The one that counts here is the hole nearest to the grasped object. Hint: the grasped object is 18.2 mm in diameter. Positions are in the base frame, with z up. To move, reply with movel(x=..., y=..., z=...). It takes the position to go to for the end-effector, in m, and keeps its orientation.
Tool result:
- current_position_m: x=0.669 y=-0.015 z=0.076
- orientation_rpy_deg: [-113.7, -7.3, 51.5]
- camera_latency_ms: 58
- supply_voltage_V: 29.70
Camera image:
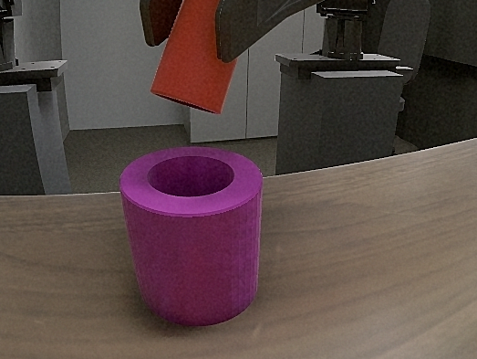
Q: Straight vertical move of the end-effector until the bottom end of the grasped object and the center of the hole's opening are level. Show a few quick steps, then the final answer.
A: Now at x=0.669 y=-0.015 z=0.076
Move by x=0.000 y=0.000 z=-0.019
x: 0.669 + 0.000 = 0.669
y: -0.015 + 0.000 = -0.015
z: 0.076 - 0.019 = 0.057
Answer: movel(x=0.669, y=-0.015, z=0.057)
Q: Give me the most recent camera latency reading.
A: 58 ms
